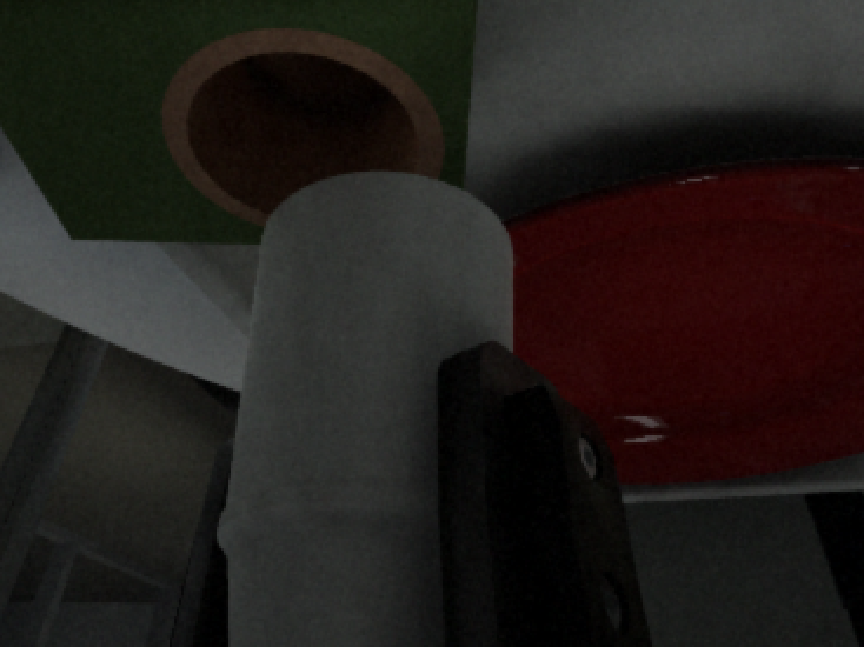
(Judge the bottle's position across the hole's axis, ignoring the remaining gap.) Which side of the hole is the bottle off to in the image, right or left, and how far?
Right, 19 mm
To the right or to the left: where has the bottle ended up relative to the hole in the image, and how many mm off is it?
To the right, 19 mm
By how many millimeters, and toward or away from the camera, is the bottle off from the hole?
2 mm away from the camera.
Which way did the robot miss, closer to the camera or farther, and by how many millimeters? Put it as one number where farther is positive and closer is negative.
+2 mm
